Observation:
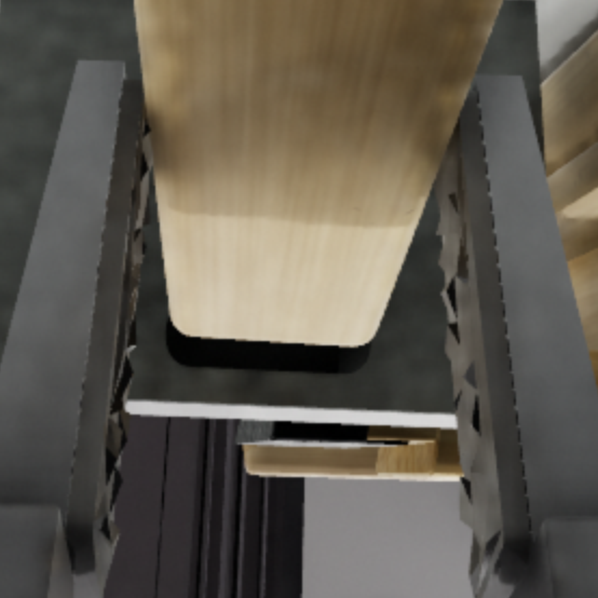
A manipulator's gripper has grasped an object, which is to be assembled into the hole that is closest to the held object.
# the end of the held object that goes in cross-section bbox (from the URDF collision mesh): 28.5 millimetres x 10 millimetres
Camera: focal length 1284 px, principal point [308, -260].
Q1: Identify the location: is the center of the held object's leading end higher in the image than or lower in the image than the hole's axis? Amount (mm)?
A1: 2 mm higher
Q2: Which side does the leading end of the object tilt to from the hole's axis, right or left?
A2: right
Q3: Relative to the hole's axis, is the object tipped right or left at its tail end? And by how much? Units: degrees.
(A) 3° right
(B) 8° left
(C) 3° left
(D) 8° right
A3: C
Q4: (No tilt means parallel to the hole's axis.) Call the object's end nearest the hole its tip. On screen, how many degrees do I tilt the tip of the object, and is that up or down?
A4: 8°, up
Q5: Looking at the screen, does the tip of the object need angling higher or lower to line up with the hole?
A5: Higher
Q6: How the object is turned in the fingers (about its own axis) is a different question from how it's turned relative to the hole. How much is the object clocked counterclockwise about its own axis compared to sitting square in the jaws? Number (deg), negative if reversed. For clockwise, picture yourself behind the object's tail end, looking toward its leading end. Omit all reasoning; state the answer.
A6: -2
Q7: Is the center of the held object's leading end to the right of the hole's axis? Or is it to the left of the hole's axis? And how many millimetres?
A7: 0 mm
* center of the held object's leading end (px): [274, 306]
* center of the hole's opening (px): [269, 327]
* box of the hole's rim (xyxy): [165, 281, 371, 374]
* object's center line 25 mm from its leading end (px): [281, 251]
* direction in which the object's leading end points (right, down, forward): [-0.05, 0.61, 0.79]
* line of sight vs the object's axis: 14°
